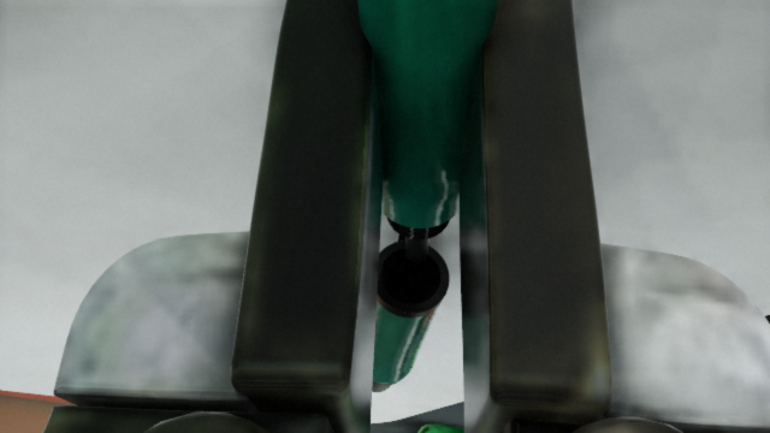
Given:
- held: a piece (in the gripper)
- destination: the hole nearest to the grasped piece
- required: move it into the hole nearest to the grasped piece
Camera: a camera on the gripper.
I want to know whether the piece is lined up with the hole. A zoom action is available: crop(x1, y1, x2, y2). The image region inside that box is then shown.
crop(270, 100, 530, 360)
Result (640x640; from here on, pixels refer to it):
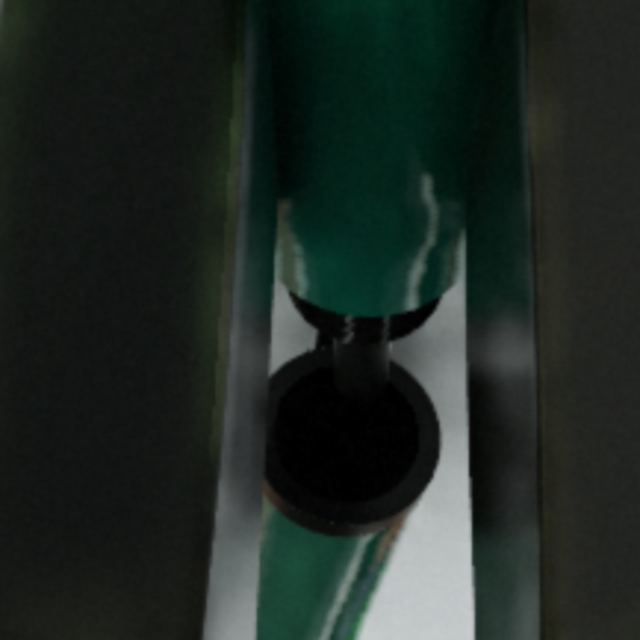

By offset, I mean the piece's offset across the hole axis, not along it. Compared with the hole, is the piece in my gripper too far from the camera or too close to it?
It's too far from the camera.

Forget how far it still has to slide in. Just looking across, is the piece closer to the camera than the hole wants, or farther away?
farther away

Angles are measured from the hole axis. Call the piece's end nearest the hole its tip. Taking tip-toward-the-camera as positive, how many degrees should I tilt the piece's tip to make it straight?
7 degrees

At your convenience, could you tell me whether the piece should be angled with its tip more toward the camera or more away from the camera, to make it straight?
Toward

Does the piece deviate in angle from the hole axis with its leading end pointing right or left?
right

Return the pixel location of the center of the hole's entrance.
[346, 432]

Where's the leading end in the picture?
[361, 376]

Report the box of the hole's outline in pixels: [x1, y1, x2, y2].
[273, 365, 418, 501]

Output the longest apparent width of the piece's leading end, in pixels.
54

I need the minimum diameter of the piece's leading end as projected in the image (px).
51

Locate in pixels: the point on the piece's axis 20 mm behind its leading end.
[367, 232]

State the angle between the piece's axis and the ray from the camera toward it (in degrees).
20

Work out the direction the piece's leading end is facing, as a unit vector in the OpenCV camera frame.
[0.03, 0.39, 0.92]

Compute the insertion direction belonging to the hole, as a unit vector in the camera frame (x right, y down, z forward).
[-0.10, 0.47, 0.88]

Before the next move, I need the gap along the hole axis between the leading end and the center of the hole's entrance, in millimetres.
0.8

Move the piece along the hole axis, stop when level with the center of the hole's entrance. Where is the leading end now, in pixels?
[359, 382]

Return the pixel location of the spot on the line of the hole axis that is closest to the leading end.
[348, 427]
